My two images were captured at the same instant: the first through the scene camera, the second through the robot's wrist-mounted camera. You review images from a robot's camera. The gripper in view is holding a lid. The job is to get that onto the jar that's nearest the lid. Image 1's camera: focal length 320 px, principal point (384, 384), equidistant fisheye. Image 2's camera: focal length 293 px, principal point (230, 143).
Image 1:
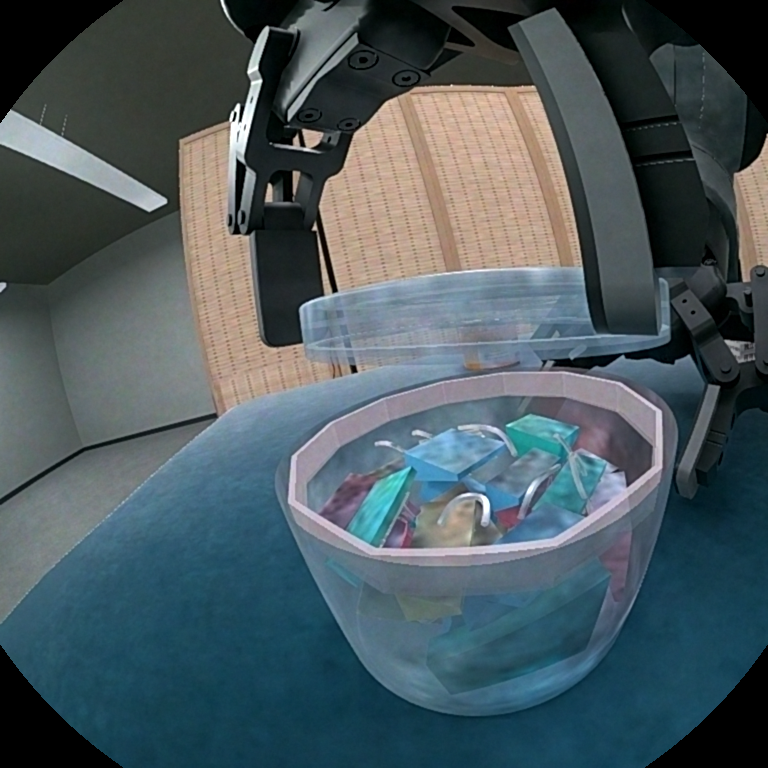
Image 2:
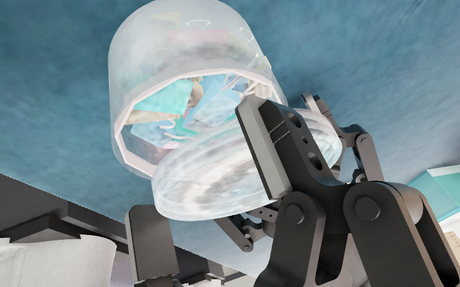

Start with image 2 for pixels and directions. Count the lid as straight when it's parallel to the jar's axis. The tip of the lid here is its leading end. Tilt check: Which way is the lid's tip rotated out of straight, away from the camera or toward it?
The tip is rotated 6° toward the camera.

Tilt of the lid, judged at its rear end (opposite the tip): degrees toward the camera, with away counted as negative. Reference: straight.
-6°

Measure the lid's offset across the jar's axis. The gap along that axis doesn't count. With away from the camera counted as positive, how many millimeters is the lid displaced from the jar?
11.4 mm
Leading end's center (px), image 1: (487, 334)
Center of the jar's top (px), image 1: (471, 421)
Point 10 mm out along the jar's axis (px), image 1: (465, 383)
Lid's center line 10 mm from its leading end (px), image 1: (484, 299)
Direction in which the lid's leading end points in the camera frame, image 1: [0.11, 0.97, 0.20]
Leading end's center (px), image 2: (244, 165)
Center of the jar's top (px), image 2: (205, 136)
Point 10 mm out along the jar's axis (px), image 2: (209, 151)
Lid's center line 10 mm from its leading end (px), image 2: (250, 181)
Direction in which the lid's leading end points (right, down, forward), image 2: [-0.29, -0.84, 0.46]
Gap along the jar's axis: 18.6 mm
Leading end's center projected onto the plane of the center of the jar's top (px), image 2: (235, 139)
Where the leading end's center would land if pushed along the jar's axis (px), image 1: (496, 395)

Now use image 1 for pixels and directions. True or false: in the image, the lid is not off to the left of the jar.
True

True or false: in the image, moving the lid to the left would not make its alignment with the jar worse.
True
